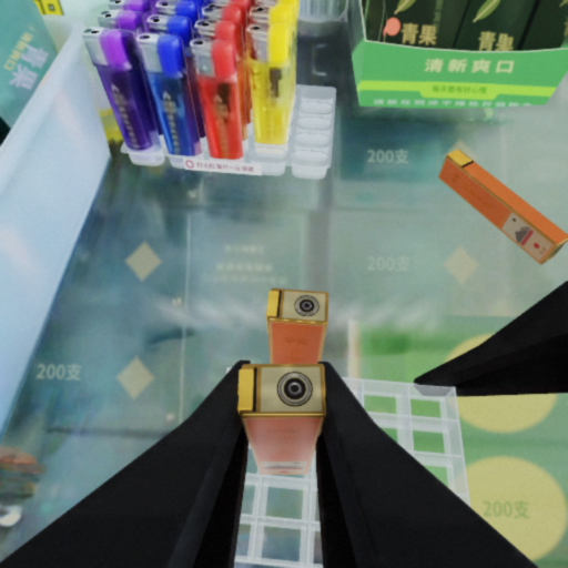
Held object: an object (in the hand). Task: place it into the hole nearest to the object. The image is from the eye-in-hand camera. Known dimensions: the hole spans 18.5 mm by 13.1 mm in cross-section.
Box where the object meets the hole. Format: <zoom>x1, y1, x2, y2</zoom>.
<zoom>240, 400, 380, 540</zoom>
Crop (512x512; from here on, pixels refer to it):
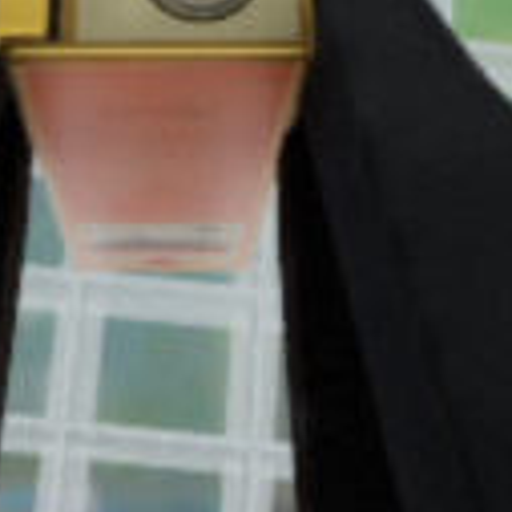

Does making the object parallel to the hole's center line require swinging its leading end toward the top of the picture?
no

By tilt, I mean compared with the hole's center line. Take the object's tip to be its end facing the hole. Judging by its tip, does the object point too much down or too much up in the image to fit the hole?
up

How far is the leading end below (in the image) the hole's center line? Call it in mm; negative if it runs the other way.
2.5

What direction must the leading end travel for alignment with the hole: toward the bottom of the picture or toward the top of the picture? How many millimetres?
up, 2.5 mm

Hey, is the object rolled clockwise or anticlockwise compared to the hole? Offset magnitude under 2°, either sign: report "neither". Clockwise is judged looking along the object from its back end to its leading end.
anticlockwise

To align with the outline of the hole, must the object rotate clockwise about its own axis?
yes

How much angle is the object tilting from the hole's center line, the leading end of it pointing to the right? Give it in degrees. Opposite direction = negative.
0
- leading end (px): [161, 211]
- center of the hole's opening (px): [176, 212]
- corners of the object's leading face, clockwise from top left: [74, 152], [247, 151], [251, 272], [71, 273]
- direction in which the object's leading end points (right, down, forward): [0.00, 0.51, 0.86]
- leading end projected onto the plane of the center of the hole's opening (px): [160, 237]
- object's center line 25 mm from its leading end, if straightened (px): [162, 144]
